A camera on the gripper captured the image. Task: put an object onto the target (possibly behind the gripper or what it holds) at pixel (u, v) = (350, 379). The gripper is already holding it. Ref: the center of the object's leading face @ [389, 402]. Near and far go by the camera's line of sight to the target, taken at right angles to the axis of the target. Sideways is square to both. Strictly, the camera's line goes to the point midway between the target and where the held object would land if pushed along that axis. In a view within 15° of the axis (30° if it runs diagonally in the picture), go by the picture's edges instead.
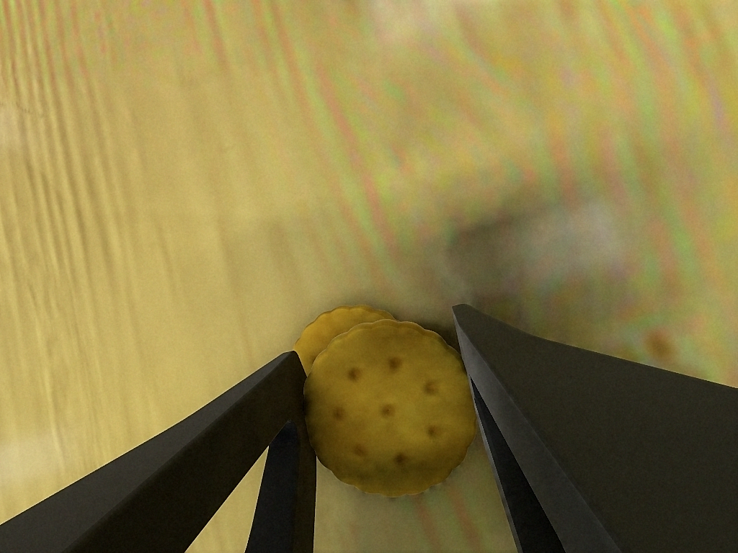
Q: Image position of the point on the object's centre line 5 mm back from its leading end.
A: [388, 410]
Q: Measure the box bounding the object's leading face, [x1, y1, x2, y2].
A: [306, 318, 475, 485]
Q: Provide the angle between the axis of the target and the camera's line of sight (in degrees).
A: 23.9 degrees
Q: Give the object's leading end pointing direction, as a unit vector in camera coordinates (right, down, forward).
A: [0.09, -0.03, 1.00]
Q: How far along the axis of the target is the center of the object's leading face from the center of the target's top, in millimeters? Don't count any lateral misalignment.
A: 9.6 mm
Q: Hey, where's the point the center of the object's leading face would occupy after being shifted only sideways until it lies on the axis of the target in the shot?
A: [334, 386]
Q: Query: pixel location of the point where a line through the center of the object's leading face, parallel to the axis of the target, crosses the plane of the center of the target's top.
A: [402, 393]
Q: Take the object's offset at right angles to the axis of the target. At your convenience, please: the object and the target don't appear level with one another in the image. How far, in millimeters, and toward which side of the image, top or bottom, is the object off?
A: Toward the bottom, 8.5 mm
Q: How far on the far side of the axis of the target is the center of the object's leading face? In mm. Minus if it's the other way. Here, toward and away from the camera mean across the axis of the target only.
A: -9.4
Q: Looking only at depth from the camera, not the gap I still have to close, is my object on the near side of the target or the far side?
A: It's on the near side.
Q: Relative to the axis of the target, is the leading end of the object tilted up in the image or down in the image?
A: up
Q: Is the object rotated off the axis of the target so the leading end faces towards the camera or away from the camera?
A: away
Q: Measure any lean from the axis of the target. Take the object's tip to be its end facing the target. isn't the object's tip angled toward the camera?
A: no
